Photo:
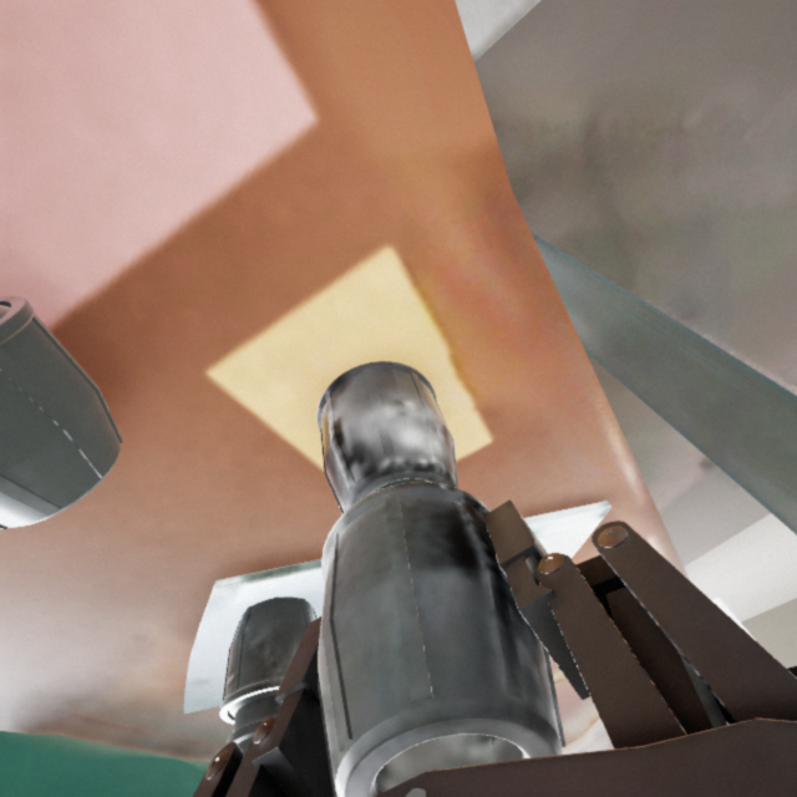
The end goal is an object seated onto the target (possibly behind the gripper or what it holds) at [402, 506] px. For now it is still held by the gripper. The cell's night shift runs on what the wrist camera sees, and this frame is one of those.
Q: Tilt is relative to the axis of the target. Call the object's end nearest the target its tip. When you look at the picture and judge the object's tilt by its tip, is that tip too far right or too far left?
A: The tip is too far right.

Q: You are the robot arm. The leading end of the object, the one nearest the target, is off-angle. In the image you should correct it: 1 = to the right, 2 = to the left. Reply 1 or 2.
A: 2

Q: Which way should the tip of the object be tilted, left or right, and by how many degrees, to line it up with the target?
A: Left, 4 degrees

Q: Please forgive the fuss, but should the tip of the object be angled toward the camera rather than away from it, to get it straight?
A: Yes

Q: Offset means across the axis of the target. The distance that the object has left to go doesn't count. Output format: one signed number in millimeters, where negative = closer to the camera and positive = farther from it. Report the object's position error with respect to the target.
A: -4.2
